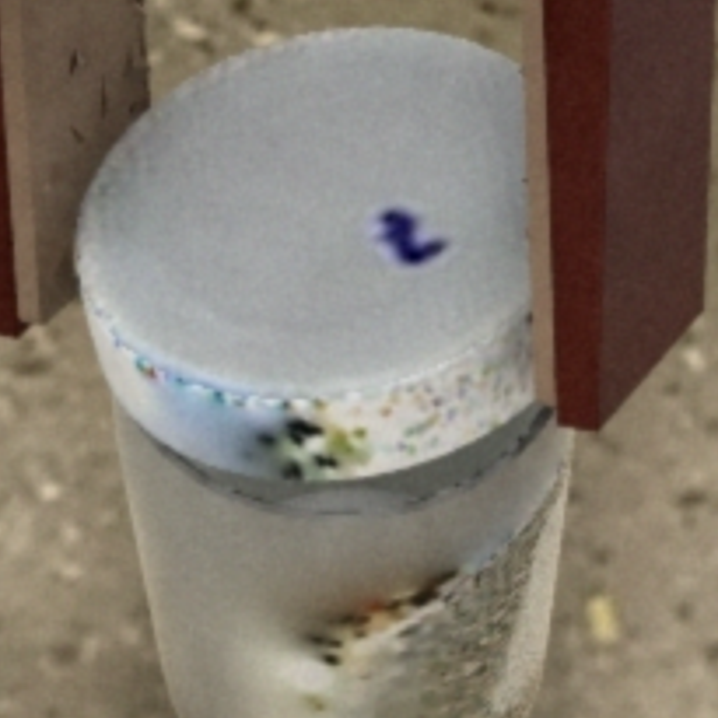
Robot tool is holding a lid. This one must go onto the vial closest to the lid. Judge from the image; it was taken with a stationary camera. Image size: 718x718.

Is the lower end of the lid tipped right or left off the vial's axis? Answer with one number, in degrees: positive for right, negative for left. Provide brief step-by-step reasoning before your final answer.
Lower end at (352, 290)
10 mm back along its center line: (329, 205)
If it were straight, that would be at (349, 220)
The difference has a component of 19.1 px left
At about 12.41 px/mm, that's 19.1 / 12.41 = 1.5 mm
Its tail end leans asin(1.5 / 10) = 9° that way, so its lower end points right
Final answer: +9
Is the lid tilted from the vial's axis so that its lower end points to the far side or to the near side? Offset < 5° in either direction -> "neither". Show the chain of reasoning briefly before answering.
Lower end at (352, 290)
10 mm back along its center line: (329, 205)
If it were straight, that would be at (349, 220)
The difference has a component of 17.2 px to the far side
At about 10.11 px/mm, that's 17.2 / 10.11 = 1.7 mm
Its tail end leans asin(1.7 / 10) = 10° that way, so its lower end points to the near side
Final answer: Near side
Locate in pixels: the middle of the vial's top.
(342, 321)
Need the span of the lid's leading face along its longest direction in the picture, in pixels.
522 px
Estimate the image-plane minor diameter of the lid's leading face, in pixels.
366 px
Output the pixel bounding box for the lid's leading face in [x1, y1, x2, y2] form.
[94, 105, 609, 484]
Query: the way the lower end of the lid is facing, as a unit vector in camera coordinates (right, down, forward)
[0.14, 0.68, 0.72]
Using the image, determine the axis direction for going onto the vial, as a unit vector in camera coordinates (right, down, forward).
[-0.03, 0.56, 0.83]
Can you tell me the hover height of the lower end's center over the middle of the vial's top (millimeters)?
5.4 mm
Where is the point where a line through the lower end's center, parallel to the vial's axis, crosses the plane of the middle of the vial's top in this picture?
(353, 328)
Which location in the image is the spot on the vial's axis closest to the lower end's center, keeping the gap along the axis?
(341, 284)
